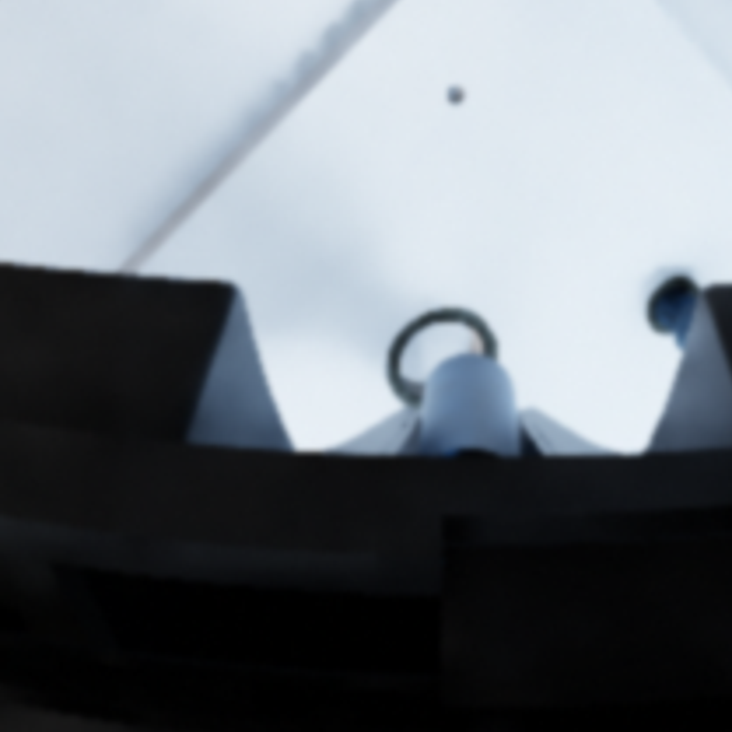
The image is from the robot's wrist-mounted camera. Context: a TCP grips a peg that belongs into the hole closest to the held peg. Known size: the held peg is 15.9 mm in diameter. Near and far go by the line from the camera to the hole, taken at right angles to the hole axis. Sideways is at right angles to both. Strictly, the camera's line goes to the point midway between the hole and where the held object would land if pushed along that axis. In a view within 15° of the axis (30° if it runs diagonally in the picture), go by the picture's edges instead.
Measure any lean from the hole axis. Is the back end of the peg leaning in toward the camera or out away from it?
toward

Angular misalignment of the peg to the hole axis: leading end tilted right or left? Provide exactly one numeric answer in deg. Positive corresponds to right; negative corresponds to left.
10

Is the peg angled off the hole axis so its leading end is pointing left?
No

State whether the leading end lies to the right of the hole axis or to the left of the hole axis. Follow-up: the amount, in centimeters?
0.0 cm

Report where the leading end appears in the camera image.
(469, 394)

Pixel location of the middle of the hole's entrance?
(442, 362)

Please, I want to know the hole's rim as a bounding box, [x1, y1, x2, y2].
[399, 321, 485, 401]

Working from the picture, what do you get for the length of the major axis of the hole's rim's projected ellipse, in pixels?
90

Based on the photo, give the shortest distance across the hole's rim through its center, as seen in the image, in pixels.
74

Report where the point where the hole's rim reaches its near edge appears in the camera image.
(419, 330)

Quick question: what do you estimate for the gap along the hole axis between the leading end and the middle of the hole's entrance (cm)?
1.4

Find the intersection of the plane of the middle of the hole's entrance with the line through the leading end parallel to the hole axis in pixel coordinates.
(443, 360)

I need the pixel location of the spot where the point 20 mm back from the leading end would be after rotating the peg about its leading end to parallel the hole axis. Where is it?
(512, 449)

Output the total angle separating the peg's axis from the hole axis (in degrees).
23
